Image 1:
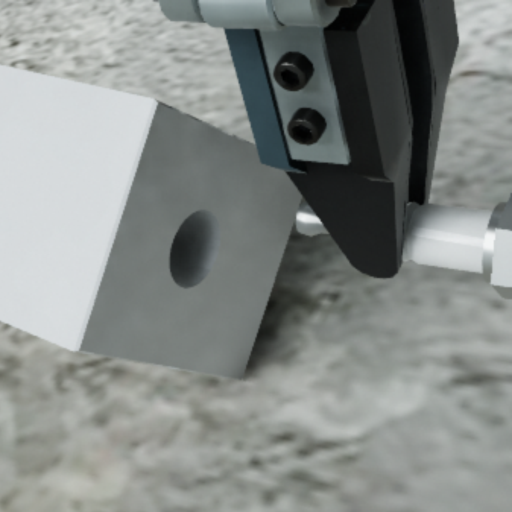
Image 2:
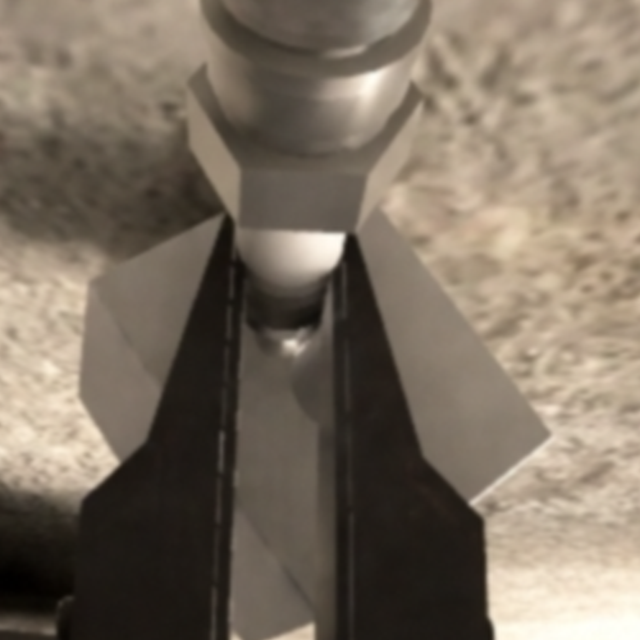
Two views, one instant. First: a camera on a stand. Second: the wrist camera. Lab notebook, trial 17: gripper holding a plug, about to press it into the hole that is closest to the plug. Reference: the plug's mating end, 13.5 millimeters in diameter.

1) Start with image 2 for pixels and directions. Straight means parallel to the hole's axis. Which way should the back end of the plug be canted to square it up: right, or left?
It should be canted right.
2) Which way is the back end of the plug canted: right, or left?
It's canted left.
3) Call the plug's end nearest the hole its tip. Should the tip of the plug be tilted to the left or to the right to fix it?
The tip should be tilted to the left.
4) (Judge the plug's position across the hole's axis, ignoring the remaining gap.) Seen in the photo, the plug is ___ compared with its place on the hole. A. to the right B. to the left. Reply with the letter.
B
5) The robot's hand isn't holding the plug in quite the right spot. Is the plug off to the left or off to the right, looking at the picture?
It's off to the left.
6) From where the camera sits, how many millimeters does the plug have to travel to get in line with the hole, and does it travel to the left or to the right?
12.7 mm, to the right
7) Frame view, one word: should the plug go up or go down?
up
